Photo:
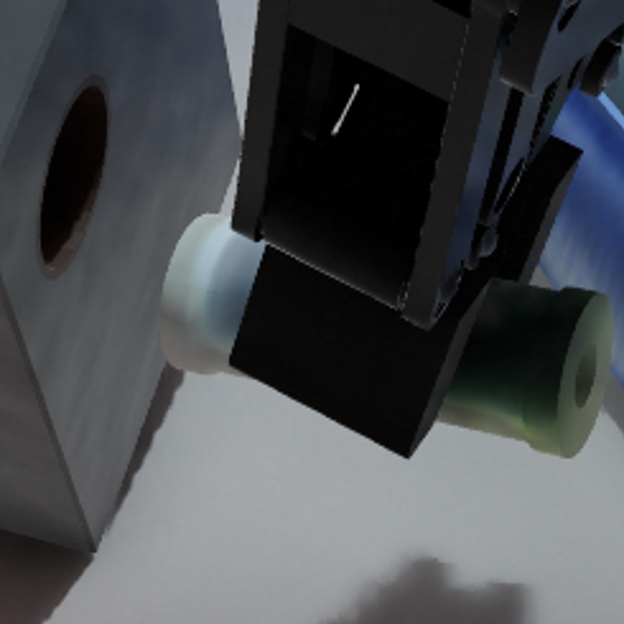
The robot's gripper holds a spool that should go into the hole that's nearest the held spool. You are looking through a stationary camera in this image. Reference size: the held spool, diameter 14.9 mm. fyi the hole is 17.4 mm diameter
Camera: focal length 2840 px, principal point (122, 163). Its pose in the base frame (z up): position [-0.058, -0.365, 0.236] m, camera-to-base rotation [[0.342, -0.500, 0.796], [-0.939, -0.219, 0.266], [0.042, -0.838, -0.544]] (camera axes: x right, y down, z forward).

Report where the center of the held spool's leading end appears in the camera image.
(195, 291)
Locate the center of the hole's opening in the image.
(74, 177)
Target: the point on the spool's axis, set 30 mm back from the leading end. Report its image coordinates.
(495, 356)
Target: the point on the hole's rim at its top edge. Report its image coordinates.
(96, 85)
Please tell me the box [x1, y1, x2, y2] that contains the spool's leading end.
[159, 213, 229, 369]
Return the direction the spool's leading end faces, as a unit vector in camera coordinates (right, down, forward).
[-0.89, -0.17, 0.43]
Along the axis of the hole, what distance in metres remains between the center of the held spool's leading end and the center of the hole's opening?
0.0117 m
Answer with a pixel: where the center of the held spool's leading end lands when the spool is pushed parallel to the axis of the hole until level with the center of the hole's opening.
(79, 262)
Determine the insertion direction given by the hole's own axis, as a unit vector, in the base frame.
[0.00, 1.00, 0.00]
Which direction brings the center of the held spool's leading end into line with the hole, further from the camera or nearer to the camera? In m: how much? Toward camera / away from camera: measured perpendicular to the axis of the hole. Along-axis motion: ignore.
nearer, 0.0084 m
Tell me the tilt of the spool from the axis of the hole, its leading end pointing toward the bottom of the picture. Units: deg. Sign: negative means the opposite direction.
1.6
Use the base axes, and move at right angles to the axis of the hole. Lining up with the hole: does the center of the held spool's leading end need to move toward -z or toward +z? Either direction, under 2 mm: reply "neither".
+z
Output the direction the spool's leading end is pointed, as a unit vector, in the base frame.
[0.12, 0.98, -0.12]
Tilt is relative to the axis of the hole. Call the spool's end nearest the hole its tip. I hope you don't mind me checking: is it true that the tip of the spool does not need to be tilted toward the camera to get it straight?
No
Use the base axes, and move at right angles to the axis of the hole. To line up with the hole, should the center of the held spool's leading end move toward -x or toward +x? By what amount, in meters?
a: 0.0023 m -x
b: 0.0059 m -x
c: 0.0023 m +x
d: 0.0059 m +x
a
